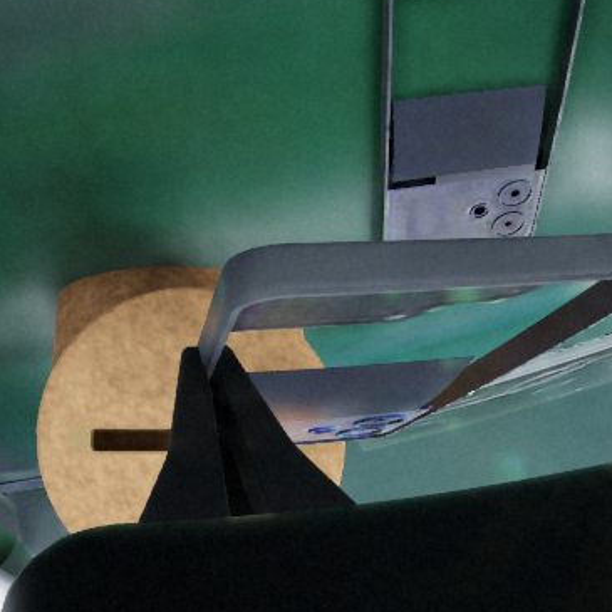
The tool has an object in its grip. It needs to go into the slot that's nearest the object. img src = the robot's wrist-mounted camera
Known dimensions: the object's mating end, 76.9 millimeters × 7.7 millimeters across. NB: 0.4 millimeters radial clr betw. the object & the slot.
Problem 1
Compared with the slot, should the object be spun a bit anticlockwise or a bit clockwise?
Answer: clockwise

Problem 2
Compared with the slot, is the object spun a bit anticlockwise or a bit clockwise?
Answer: anticlockwise

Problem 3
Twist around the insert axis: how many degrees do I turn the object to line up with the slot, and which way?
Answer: 2°, clockwise

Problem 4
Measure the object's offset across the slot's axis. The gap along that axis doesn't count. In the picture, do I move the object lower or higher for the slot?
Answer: Move it lower in the picture.

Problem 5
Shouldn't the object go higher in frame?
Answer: No

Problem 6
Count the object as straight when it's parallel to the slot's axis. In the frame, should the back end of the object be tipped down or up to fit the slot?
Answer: down

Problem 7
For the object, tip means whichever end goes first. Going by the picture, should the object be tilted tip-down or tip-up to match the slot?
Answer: tip-up

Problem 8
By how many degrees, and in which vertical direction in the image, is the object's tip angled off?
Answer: 9° down

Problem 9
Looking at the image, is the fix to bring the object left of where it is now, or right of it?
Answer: The fix is to bring it left.

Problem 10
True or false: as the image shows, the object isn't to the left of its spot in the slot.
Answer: True
